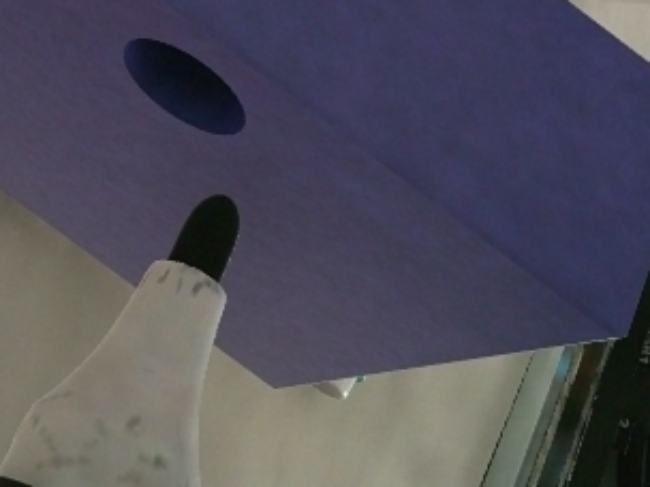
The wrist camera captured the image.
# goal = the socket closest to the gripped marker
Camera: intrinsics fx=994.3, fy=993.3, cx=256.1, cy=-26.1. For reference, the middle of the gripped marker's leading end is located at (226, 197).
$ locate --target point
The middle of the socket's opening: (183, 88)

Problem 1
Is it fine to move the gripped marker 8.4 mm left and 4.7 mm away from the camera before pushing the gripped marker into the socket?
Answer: No. Swing the gripped marker's tail end 7° left and 4° away from the camera, pivoting on its leading end. Then make that move, and guide it straight in.
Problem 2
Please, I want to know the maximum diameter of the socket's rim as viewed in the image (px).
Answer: 144
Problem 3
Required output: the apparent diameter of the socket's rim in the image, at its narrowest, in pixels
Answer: 60
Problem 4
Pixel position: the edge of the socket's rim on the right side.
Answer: (243, 129)
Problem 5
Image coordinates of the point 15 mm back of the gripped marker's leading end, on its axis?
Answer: (149, 369)
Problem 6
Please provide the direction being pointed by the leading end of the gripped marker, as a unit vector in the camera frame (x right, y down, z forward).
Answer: [0.36, -0.72, 0.59]
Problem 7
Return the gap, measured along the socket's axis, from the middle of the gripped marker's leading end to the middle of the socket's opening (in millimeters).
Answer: 8.1
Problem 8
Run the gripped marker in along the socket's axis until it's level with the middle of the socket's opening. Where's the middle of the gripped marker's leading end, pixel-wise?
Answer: (273, 122)
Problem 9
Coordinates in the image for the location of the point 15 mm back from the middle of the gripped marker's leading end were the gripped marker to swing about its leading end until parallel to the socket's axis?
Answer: (124, 358)
